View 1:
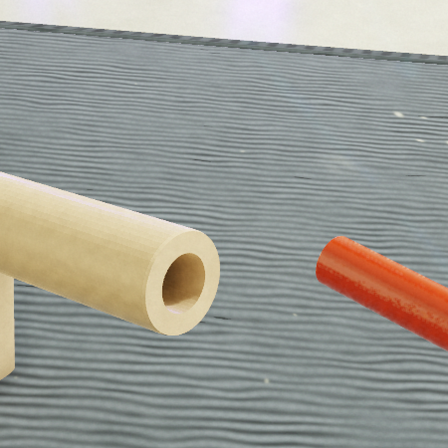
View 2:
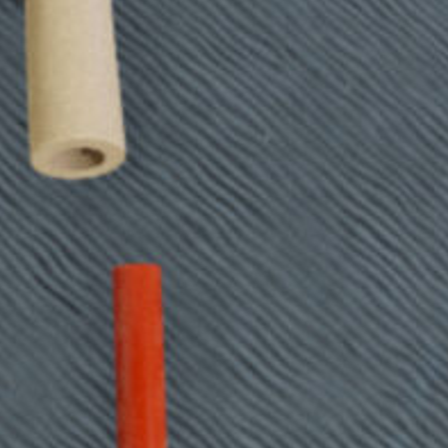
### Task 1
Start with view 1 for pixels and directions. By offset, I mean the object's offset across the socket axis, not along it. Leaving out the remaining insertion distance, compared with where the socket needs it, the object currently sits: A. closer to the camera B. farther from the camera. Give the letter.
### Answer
B
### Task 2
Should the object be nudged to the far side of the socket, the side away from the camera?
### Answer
No
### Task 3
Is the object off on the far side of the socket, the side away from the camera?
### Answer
Yes
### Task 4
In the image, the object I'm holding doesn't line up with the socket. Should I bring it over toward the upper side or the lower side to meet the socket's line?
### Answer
lower
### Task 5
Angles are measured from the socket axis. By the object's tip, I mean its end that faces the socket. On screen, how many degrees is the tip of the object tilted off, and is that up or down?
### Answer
9.6°, up
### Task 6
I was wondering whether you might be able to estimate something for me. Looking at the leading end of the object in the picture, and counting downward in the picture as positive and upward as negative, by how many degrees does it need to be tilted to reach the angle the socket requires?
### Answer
+9.6°
